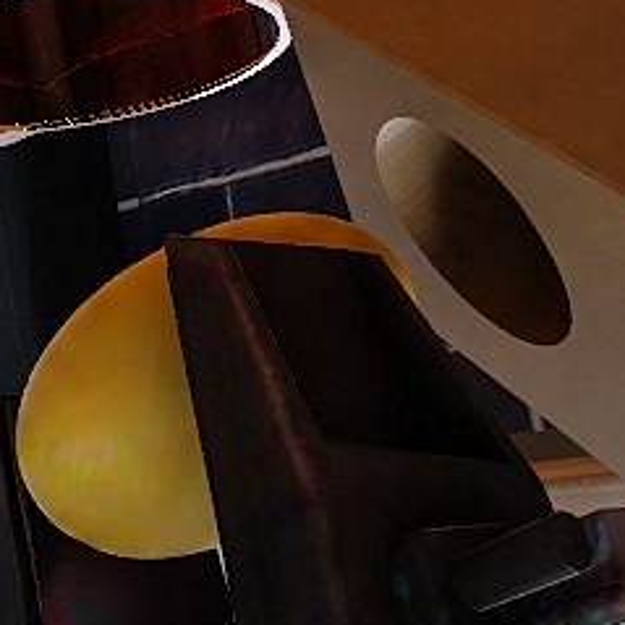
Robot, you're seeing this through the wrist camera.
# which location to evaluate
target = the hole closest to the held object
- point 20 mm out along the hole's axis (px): (348, 332)
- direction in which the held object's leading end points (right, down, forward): [0.81, -0.51, 0.29]

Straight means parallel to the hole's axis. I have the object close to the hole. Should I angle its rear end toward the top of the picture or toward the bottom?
Bottom

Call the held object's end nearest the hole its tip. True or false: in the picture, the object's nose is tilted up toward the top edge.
False
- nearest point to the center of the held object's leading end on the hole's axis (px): (409, 283)
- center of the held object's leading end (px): (394, 267)
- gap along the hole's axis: 1.01 cm

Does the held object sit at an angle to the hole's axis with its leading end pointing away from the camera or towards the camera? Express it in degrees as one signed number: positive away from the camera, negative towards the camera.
4

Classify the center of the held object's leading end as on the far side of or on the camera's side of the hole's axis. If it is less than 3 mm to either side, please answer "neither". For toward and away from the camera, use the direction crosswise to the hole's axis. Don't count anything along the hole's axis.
neither
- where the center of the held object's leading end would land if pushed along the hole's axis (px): (454, 219)

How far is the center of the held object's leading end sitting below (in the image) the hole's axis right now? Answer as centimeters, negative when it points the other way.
-0.27

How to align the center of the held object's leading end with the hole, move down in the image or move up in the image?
down
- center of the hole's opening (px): (469, 235)
